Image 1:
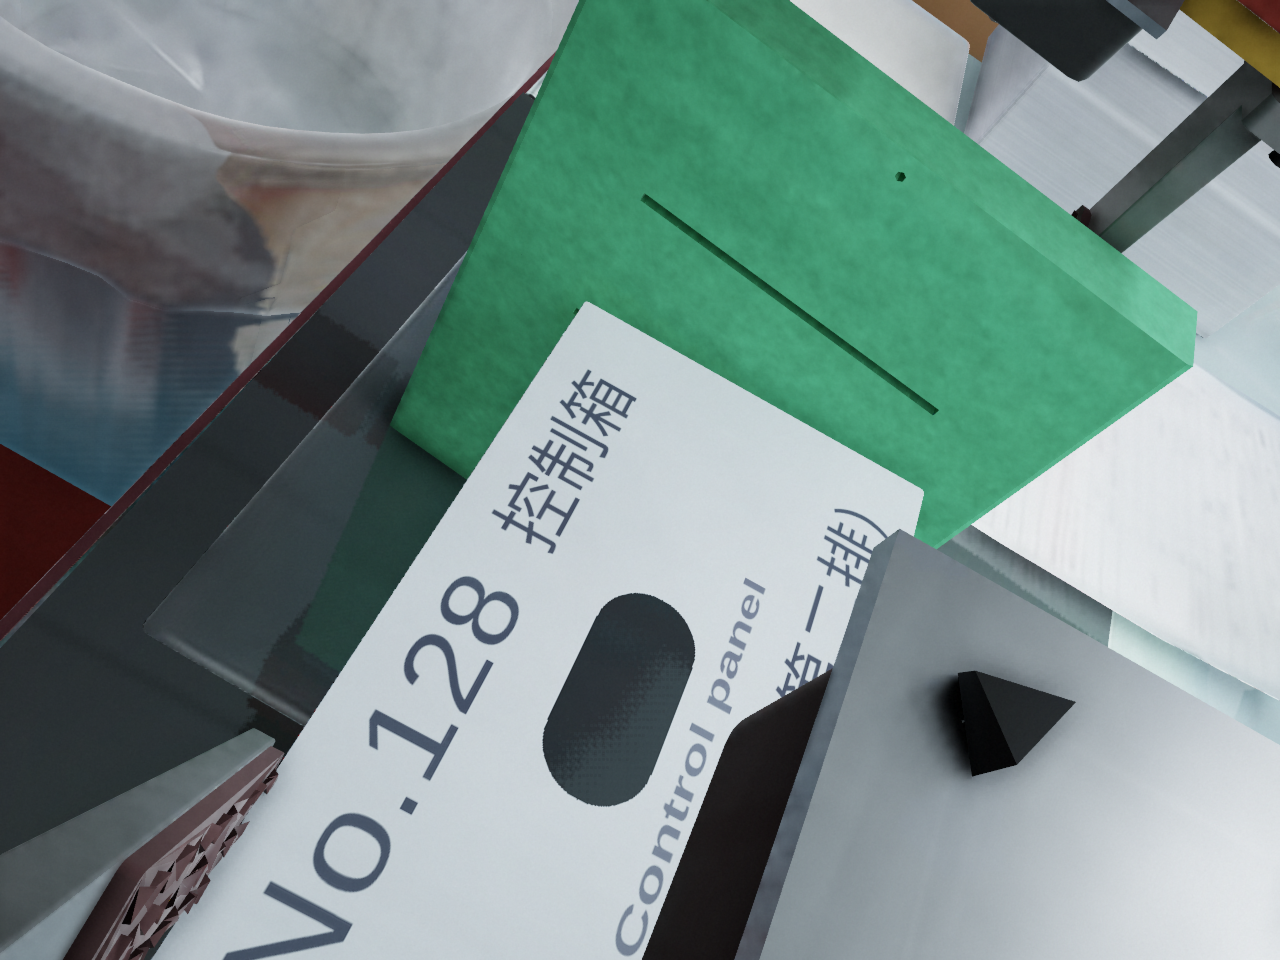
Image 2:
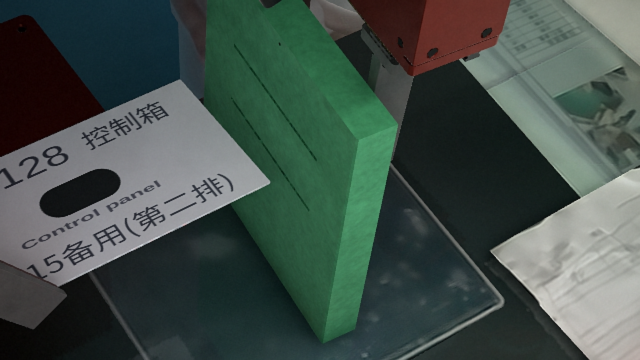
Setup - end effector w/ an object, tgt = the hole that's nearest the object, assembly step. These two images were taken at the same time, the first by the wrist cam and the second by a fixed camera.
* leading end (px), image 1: (756, 396)
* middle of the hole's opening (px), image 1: (791, 306)
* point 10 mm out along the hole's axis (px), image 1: (776, 330)
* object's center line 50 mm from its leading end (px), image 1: (676, 581)
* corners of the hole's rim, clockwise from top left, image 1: (644, 192), (939, 410), (933, 415), (640, 200)
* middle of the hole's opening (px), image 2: (274, 100)
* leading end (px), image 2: (224, 129)
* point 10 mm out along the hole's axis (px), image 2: (255, 107)
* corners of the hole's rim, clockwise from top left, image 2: (234, 43), (316, 158), (316, 161), (234, 46)
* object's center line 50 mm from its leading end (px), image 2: (129, 172)
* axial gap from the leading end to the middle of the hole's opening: 28.1 mm
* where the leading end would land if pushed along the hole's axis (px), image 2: (277, 109)
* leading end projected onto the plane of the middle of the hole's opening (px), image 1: (797, 322)

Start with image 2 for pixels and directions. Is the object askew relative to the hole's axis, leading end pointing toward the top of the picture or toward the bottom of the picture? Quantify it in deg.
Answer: up, 4 degrees

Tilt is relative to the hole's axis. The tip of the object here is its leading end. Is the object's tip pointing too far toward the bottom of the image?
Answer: No

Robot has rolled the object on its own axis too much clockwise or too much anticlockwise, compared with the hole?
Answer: anticlockwise

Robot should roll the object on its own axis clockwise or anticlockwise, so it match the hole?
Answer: clockwise

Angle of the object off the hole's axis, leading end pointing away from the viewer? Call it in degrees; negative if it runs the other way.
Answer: 2

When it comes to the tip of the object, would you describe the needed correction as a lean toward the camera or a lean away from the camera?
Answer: Toward

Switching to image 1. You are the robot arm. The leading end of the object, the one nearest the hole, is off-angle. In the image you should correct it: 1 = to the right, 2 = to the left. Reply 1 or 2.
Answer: 1

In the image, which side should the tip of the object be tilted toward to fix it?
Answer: Right
